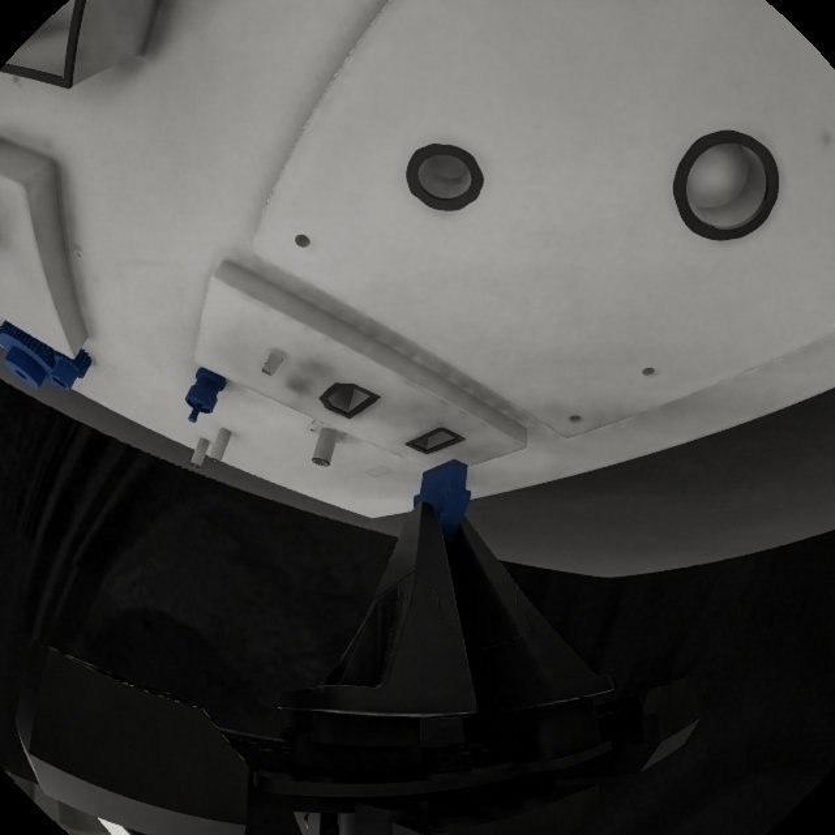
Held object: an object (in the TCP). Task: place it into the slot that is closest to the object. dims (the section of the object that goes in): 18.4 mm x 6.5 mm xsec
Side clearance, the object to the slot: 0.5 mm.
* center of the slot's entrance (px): x=433, y=441
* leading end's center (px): x=444, y=468
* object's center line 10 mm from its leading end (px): x=441, y=494
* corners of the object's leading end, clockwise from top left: x=422, y=471, x=454, y=458, x=468, y=465, x=436, y=477
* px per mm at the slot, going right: 2.7
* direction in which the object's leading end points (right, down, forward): [0.15, -0.85, 0.51]
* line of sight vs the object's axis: 66.4°
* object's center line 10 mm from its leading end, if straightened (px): x=440, y=494
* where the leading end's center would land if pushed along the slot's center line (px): x=448, y=444

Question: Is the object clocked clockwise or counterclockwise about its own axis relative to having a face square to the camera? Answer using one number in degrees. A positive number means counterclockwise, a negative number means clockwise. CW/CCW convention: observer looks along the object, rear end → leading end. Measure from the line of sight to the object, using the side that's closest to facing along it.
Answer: -35.8

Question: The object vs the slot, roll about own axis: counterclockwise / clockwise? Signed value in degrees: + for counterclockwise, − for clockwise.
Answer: 1.5

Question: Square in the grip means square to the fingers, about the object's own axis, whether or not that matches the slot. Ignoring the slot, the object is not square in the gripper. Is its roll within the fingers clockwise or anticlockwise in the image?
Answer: Clockwise

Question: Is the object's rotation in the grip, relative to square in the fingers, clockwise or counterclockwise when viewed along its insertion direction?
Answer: Clockwise
